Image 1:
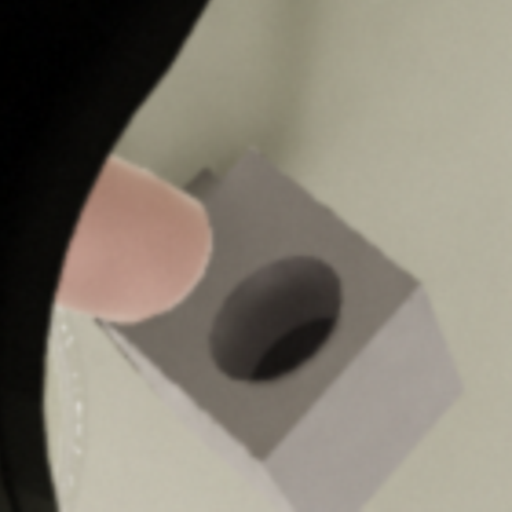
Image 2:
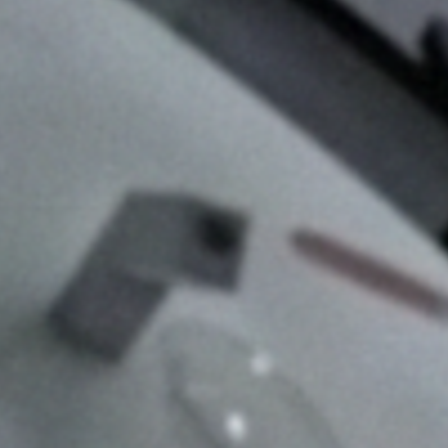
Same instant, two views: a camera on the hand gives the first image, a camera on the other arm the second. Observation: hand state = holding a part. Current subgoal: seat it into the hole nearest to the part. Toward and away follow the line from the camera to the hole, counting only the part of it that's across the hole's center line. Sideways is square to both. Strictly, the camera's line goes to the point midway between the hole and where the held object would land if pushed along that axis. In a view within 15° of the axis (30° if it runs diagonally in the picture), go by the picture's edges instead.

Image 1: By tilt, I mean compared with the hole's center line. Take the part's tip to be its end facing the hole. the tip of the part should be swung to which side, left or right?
left
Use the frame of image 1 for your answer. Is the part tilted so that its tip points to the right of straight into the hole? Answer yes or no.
yes
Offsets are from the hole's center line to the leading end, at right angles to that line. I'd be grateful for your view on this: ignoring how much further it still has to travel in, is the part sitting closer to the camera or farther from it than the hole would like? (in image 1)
closer
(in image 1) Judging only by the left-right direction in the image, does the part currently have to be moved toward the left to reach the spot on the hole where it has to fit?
No
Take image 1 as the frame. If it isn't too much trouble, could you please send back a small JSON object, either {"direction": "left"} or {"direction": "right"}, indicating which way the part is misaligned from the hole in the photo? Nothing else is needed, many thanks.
{"direction": "left"}
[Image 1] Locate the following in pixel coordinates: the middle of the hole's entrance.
(275, 318)
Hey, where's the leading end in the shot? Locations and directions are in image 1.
(180, 271)
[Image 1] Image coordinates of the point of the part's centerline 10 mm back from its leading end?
(124, 246)
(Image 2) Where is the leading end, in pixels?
(294, 238)
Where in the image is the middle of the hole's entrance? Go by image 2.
(216, 234)
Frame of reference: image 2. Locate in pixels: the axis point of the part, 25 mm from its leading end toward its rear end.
(352, 266)
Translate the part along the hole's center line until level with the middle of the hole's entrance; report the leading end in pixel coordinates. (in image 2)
(233, 233)
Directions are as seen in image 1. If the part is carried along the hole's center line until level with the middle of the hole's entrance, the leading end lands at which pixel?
(249, 376)
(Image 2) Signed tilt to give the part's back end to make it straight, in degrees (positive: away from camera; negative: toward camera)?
-14°
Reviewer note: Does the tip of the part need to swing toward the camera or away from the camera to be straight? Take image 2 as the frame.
The tip needs to swing 14° away from the camera.
